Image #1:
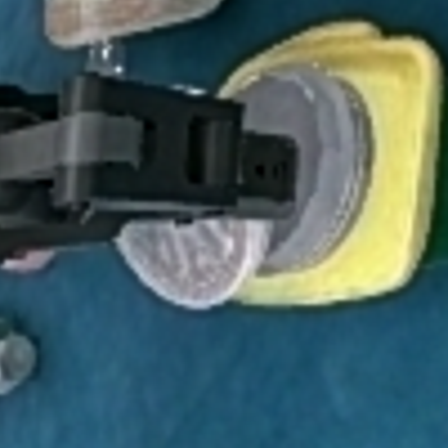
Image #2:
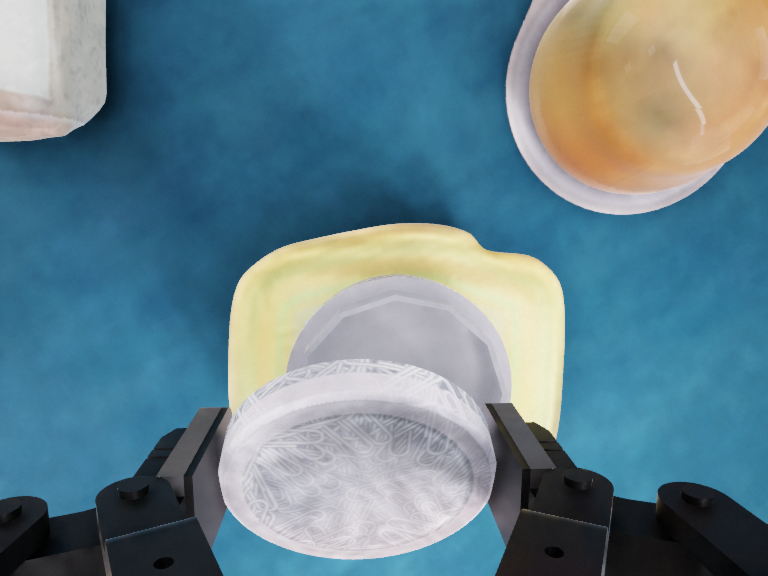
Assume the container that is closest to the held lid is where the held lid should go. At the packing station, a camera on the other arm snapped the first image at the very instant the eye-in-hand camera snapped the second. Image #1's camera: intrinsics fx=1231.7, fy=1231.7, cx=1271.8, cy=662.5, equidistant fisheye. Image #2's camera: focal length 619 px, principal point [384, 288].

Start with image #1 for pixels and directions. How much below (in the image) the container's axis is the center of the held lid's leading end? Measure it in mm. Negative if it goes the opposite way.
9.0
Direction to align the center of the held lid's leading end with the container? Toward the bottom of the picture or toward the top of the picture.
Up
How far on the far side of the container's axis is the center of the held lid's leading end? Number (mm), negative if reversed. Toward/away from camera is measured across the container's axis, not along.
9.6
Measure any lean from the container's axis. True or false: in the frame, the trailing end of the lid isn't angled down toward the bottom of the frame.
False
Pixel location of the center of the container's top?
[256, 166]
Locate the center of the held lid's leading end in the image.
[192, 192]
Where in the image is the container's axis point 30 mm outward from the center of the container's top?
[184, 158]
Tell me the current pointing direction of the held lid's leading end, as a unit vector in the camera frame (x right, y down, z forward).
[-0.01, -0.67, 0.74]
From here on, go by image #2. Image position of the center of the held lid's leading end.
[358, 453]
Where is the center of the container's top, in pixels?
[401, 400]
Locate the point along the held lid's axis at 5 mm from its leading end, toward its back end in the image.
[358, 471]
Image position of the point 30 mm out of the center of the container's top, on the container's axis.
[409, 450]
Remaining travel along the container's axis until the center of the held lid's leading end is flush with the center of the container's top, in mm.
16.0 mm
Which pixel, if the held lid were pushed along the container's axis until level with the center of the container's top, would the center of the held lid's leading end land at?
[358, 427]
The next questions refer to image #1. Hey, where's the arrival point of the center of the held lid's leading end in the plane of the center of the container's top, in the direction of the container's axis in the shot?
[230, 195]
